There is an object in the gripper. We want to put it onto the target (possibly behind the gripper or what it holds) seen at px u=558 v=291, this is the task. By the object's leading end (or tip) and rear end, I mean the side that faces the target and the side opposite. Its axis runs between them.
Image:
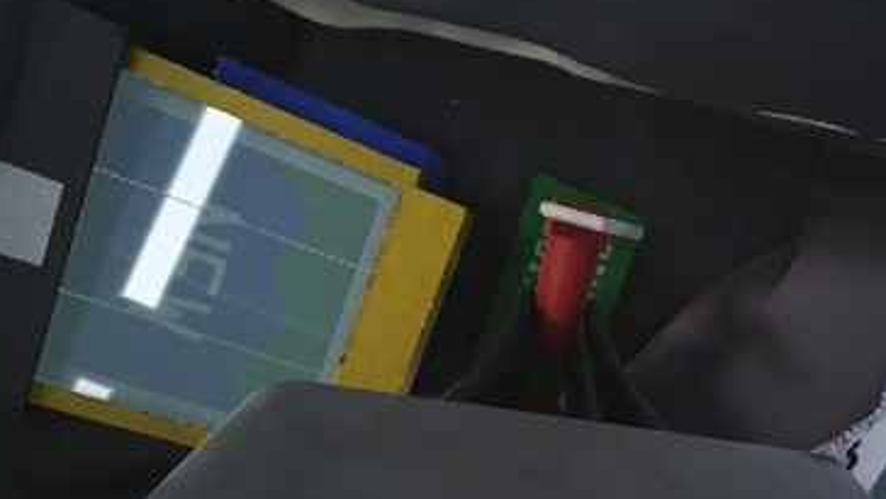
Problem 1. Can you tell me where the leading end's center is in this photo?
(553, 314)
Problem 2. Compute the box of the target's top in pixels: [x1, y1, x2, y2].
[468, 170, 648, 399]
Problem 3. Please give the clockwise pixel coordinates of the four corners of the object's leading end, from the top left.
(550, 197), (605, 212), (554, 414), (505, 407)
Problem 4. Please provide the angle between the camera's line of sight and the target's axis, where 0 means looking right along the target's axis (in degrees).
5.6
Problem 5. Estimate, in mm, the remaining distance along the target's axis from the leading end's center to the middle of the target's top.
Unclear when looking along the axis: probably 28 to 51 mm. A side view would help.
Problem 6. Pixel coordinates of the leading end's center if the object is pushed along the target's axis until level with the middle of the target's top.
(548, 305)
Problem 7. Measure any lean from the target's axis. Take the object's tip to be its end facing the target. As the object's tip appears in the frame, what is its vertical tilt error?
Tip tilted up
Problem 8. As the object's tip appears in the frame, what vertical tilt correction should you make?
Tip tilted down
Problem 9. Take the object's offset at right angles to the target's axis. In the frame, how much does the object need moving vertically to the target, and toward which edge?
7.0 mm, toward the top edge
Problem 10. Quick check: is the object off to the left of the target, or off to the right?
It's off to the left.
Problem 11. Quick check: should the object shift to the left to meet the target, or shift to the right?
It should shift to the right.
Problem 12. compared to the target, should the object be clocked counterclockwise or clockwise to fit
clockwise
